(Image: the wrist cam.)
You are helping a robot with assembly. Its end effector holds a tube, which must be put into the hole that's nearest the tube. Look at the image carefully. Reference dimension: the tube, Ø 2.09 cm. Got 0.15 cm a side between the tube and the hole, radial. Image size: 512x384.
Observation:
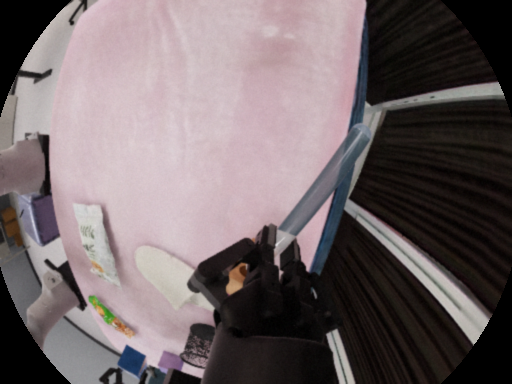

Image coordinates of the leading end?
(253, 269)
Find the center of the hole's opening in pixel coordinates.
(248, 271)
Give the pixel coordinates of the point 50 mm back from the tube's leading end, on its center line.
(278, 241)
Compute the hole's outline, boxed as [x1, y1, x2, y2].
[239, 265, 258, 278]
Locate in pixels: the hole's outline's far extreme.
(251, 266)
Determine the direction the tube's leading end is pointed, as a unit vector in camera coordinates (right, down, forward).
[-0.53, 0.78, 0.33]
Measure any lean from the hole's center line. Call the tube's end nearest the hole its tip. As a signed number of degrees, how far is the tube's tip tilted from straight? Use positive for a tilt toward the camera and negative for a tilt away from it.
-4°
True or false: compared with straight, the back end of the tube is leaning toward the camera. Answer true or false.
true
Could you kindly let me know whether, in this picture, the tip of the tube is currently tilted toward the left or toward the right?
The tip is tilted toward the left.
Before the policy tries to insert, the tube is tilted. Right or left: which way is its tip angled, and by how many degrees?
Left, 15 degrees
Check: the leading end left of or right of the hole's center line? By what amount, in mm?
right, 3.7 mm
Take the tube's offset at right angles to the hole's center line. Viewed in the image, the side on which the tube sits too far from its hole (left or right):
Right
